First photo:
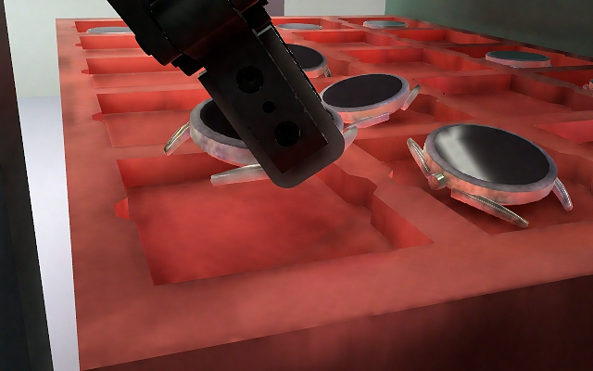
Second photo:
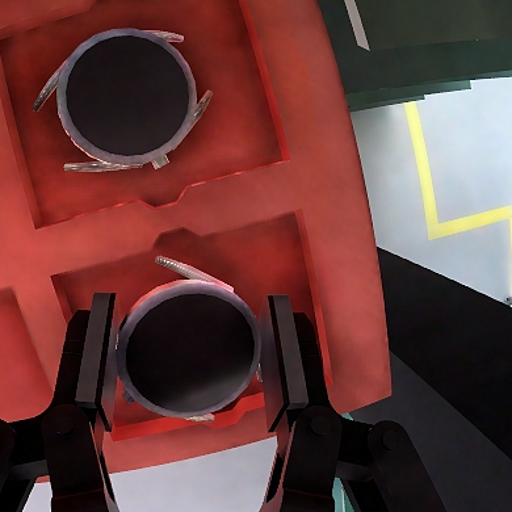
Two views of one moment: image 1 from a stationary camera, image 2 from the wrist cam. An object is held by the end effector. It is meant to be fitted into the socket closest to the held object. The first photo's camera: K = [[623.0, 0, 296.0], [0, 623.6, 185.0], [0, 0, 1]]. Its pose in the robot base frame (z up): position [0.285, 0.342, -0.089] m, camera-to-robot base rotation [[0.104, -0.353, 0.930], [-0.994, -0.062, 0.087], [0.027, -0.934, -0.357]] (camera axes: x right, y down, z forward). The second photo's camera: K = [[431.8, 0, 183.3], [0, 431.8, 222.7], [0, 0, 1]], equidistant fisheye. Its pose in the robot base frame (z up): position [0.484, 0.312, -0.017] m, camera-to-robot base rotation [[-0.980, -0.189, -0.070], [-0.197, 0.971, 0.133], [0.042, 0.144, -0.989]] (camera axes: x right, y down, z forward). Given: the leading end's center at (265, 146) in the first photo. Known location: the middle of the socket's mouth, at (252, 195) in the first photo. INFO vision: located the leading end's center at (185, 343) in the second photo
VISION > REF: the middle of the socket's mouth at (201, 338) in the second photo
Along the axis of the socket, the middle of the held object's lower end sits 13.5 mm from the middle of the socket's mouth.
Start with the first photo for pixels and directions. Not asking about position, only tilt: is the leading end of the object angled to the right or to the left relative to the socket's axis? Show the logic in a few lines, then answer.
Leading end at (265, 146)
10 mm back along its center line: (267, 116)
If it were straight, that would be at (266, 115)
The difference has a component of 1.0 px to the right
At about 3.32 px/mm, that's 1.0 / 3.32 = 0.3 mm
Its back end leans asin(0.3 / 10) = 2° that way, so its leading end points to the left
=> left
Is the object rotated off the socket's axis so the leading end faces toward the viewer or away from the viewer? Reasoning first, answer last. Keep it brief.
Leading end at (265, 146)
10 mm back along its center line: (267, 116)
If it were straight, that would be at (266, 115)
The difference has a component of 1.2 px toward the viewer
At about 0.84 px/mm, that's 1.2 / 0.84 = 1.4 mm
Its back end leans asin(1.4 / 10) = 8° that way, so its leading end points away from the viewer
=> away
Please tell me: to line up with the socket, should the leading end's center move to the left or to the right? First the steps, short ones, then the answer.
Leading end at (265, 146), socket at (252, 195)
Gap along the axis ≈ 13.5 mm
Pushed straight in, it lands at (265, 187)
Its miss has a component of 12.9 px to the right
Scale that way ≈ 3.22 px/mm
Offset = 12.9 / 3.22 = 4.0 mm
=> left
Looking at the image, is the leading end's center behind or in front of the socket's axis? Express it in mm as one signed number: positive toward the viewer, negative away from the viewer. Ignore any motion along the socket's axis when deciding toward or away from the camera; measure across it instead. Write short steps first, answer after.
The first photo: leading end at (265, 146), socket at (252, 195)
The second photo: leading end at (185, 343), socket at (201, 338)
Let g be the gap along the axis, d the offset away from the first photo's camera, and s the offset to the right in the first photo
s ≈ 4.0 mm
In the first photo it looks 15.0 mm out along the axis: 0.93 g + 0.37 d = 15.0
In the second photo it looks -5.4 mm across the axis (right is positive): -0.97 d + 0.23 s = -5.4
Solving: g = 13.5 mm, d = 6.5 mm
=> -6.5
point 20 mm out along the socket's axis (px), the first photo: (252, 132)
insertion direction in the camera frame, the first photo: [-0.03, 0.93, 0.36]
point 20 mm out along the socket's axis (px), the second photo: (206, 363)
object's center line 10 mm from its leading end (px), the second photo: (191, 355)
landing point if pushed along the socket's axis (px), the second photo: (183, 327)
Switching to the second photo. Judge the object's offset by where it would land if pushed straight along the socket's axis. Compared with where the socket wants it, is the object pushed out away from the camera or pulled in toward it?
Pulled in
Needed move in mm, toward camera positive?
-5.1 mm
